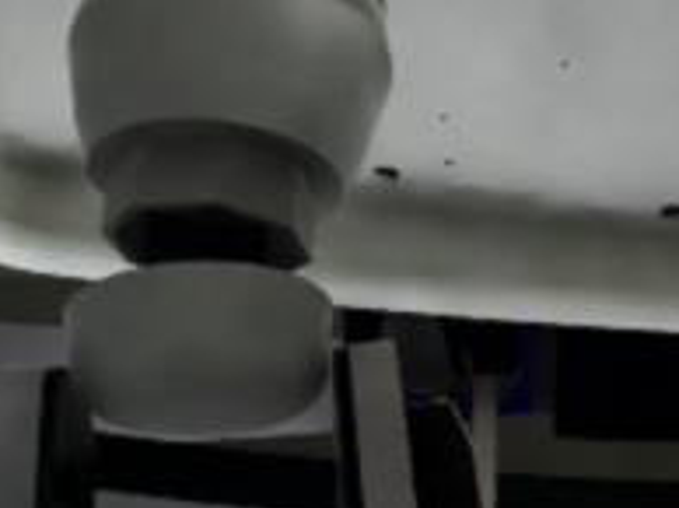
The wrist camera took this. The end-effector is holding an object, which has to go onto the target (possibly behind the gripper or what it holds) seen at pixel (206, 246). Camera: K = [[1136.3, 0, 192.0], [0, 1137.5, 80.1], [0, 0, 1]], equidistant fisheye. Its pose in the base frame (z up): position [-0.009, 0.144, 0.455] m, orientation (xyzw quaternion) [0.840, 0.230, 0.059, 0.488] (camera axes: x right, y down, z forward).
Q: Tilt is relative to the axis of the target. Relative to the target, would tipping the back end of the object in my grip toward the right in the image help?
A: No

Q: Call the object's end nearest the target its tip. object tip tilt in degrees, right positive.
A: -8.1

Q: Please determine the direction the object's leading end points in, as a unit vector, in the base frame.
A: [-0.10, -0.11, -0.99]

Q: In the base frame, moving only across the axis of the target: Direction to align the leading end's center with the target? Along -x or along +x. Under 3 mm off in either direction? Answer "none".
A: none

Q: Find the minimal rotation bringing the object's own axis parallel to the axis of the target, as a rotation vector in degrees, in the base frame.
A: [6, -6, 0]

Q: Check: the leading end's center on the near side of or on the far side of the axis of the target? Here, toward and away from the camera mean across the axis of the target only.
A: far side

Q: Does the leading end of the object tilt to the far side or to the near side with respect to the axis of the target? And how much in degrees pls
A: far side, 3.4 deg

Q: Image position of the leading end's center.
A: (198, 318)

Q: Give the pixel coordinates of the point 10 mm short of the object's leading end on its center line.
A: (200, 404)

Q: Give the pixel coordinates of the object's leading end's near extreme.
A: (204, 261)

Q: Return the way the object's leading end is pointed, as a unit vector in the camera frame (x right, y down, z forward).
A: [-0.02, -0.82, 0.57]

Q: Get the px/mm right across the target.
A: 8.9

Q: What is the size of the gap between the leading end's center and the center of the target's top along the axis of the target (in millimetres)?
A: 8 mm

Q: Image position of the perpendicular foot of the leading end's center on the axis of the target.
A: (197, 314)

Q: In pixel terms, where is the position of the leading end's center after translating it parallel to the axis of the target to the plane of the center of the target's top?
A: (207, 252)

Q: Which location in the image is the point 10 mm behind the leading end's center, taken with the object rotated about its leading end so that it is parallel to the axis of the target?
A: (187, 405)

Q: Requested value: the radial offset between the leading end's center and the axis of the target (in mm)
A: 2 mm
